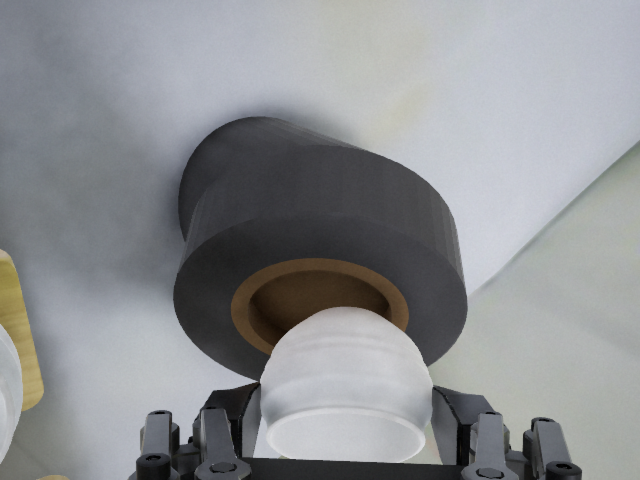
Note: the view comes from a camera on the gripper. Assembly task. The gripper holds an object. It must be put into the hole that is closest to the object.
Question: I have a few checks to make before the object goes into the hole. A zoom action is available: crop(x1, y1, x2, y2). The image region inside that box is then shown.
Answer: crop(120, 130, 470, 480)
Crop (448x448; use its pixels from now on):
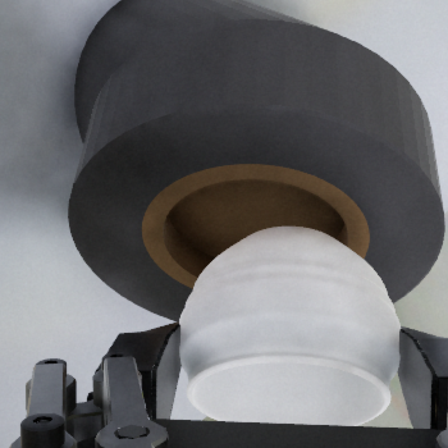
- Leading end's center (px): (290, 252)
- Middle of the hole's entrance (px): (255, 240)
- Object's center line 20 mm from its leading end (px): (289, 314)
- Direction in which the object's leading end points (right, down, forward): [0.04, -0.79, 0.62]
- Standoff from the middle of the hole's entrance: 5 mm
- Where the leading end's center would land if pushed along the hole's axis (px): (290, 240)
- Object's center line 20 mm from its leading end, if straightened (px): (289, 310)
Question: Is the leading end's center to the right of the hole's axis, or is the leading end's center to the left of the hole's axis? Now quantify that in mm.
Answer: 11 mm right
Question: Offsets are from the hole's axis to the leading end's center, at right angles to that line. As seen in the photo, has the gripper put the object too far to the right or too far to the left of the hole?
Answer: It has put it too far to the right.
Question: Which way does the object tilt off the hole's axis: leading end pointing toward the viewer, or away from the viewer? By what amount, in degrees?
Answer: 6° toward
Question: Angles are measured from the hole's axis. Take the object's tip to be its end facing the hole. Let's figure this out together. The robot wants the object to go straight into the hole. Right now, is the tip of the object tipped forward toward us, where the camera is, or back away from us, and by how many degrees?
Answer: Forward toward us, 6 degrees.
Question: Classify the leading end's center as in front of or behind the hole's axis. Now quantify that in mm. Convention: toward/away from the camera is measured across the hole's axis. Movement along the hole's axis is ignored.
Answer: 1 mm in front
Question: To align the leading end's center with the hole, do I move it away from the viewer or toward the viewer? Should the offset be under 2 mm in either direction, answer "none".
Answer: none
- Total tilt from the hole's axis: 6°
